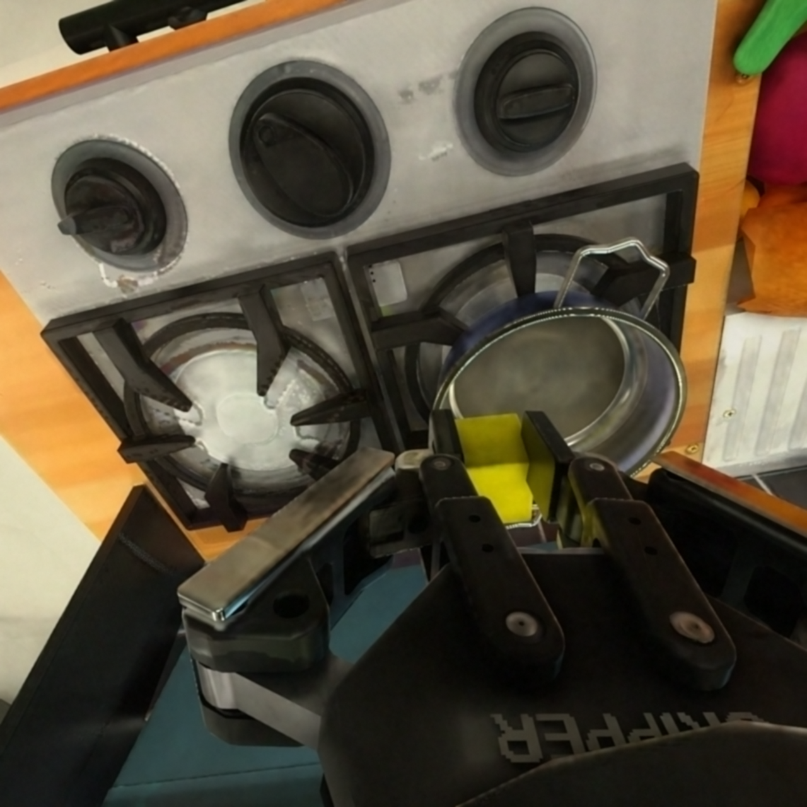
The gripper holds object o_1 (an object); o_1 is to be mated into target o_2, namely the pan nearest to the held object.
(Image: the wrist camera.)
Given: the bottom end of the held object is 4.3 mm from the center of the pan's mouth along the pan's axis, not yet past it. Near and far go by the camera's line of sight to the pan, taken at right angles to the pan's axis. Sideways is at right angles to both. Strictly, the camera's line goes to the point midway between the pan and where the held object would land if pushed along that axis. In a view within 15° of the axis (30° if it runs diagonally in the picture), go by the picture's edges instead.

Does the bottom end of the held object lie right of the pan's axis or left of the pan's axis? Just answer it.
Left
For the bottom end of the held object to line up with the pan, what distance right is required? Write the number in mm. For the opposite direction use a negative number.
+31
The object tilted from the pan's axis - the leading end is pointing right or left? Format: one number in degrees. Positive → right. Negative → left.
-0.8
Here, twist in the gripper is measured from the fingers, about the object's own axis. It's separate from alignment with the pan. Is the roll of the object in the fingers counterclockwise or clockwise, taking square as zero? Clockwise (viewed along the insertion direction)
Counterclockwise
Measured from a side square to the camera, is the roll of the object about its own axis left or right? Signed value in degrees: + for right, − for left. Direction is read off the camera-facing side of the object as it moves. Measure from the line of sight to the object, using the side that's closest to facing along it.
+8.5
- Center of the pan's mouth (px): [556, 423]
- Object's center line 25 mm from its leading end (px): [489, 490]
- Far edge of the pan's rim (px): [575, 499]
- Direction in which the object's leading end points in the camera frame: [-0.02, -0.56, 0.83]
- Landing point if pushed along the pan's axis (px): [477, 438]
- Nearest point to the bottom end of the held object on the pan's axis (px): [559, 430]
